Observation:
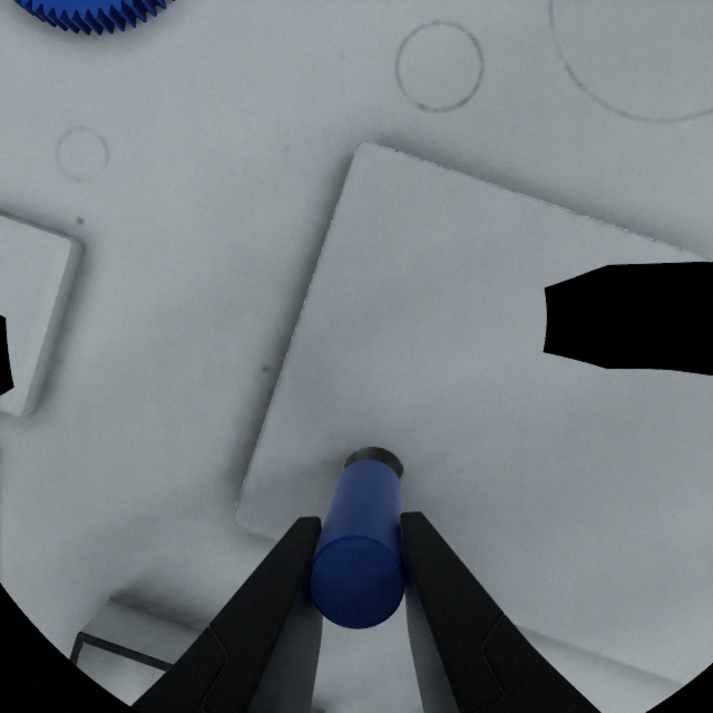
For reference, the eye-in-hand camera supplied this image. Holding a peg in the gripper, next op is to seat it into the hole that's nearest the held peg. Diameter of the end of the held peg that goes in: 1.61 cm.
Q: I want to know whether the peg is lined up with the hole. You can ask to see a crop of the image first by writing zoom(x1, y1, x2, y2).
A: zoom(260, 390, 460, 590)
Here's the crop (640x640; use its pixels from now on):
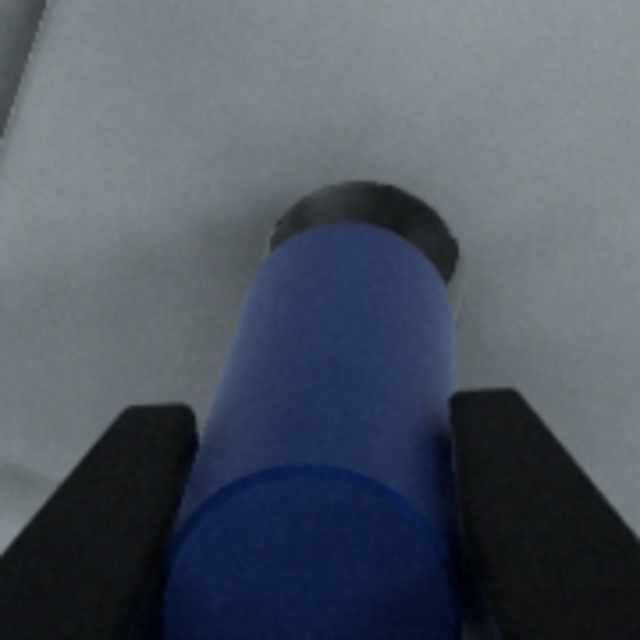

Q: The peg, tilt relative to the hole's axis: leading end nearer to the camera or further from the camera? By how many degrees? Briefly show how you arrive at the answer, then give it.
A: If it were straight, the peg would be seen about 17° from end-on
It's seen about 17° from end-on
Its rear end leans 17 - 17 = 0°
So: 0°

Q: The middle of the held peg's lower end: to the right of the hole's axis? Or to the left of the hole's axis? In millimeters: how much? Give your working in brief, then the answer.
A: Leading end at (348, 323), hole at (362, 283)
Gap along the axis ≈ 12.5 mm
Pushed straight in, it lands at (351, 277)
Its miss has a component of 10.9 px to the left
Scale that way ≈ 12.23 px/mm
Offset = 10.9 / 12.23 = 0.9 mm
So: Left, 0.9 mm

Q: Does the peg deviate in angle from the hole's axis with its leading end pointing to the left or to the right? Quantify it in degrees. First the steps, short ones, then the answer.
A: Leading end at (348, 323)
30 mm back along its center line: (332, 471)
If it were straight, that would be at (336, 471)
The difference has a component of 4.1 px to the left
At about 16.42 px/mm, that's 4.1 / 16.42 = 0.2 mm
Its rear end leans asin(0.2 / 30) = 0° that way
So: 0°

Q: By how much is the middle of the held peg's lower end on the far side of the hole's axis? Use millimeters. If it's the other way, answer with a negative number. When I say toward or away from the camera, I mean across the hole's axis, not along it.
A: -0.4

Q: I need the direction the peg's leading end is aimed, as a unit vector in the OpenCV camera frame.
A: [0.05, -0.09, 0.99]
